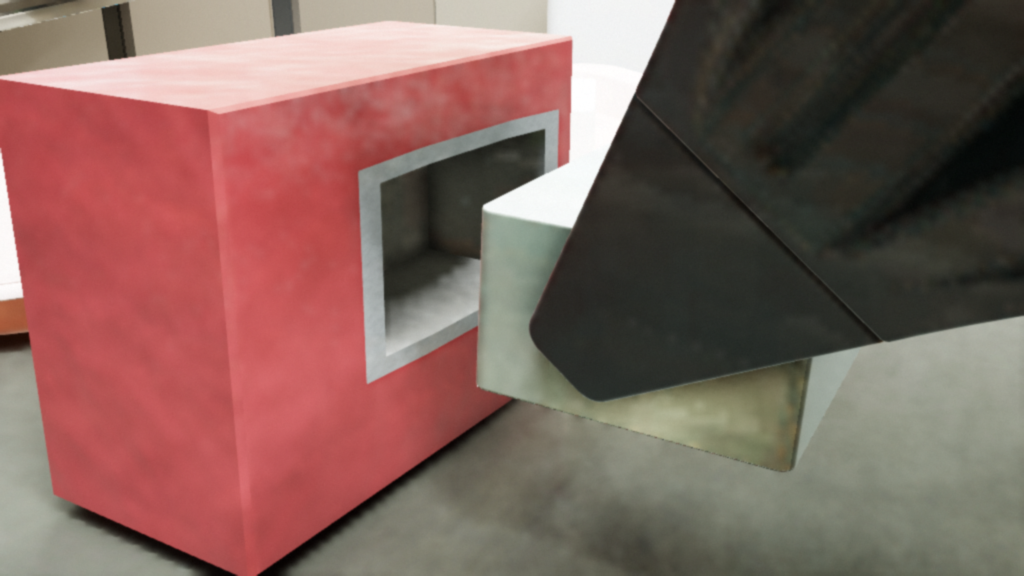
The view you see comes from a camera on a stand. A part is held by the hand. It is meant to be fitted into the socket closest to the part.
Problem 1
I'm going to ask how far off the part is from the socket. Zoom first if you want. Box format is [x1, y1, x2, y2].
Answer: [220, 20, 700, 500]
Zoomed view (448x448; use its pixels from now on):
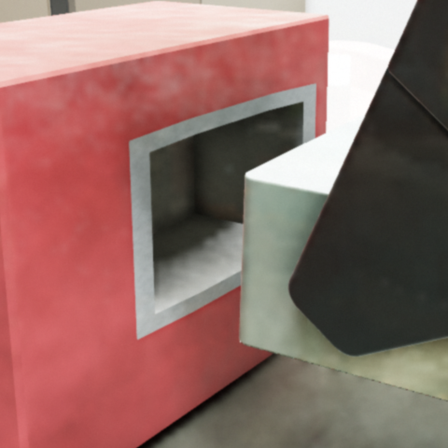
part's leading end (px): (305, 217)
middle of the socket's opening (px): (235, 199)
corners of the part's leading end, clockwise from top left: (239, 175), (365, 113), (354, 248), (233, 342)
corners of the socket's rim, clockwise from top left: (149, 149), (303, 98), (301, 238), (155, 317)
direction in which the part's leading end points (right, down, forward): [-0.89, -0.20, 0.41]
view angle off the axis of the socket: 58°
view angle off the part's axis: 67°
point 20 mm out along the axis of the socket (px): (353, 222)
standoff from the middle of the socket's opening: 17 mm
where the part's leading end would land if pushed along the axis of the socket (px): (203, 197)

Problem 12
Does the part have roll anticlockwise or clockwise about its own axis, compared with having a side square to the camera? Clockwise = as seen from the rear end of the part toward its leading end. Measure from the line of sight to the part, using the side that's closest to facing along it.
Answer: anticlockwise

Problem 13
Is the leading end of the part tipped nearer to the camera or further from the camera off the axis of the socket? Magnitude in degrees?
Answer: nearer, 5°

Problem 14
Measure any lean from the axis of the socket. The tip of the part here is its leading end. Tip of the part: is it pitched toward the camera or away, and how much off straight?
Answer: Toward, 5°

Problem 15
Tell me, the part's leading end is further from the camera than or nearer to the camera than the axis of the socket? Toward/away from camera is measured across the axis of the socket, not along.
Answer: nearer

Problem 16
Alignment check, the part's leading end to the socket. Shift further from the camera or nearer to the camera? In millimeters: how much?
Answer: further, 8 mm
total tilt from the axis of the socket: 5°
